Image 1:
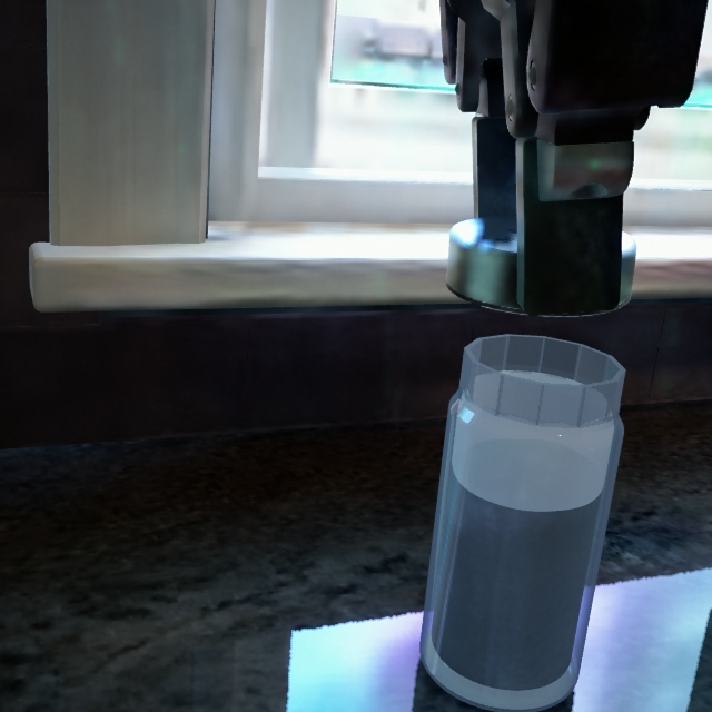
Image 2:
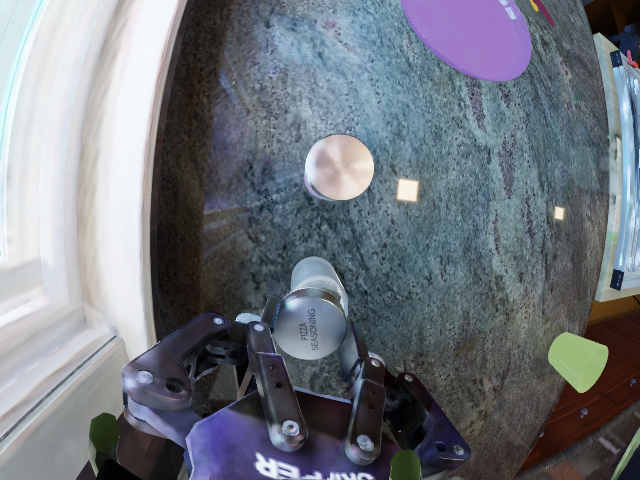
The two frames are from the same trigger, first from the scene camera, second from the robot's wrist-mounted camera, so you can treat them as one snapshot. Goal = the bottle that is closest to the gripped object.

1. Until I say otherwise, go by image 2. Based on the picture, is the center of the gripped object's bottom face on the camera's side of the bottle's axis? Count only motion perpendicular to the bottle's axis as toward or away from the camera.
yes

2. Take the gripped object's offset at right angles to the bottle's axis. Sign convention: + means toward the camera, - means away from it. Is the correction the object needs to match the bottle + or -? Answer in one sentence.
The correction is -.

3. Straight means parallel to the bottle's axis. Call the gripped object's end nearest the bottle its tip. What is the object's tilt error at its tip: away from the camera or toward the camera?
The tip is off by 4° toward the camera.

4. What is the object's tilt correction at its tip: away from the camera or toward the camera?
The tip needs 4° away from the camera.
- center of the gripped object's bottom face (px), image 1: (536, 289)
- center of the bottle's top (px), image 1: (544, 358)
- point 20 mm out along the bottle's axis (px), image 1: (556, 278)
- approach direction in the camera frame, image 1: [-0.08, 0.94, 0.32]
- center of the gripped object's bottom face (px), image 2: (309, 319)
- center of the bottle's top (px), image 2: (320, 312)
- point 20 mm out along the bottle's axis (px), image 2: (323, 324)
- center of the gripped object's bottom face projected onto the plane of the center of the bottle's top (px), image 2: (308, 310)
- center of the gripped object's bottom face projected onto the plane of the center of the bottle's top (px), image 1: (528, 347)

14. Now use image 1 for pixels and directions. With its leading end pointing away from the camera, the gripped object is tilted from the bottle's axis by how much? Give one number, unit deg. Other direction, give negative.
2

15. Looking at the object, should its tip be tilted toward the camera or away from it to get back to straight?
toward
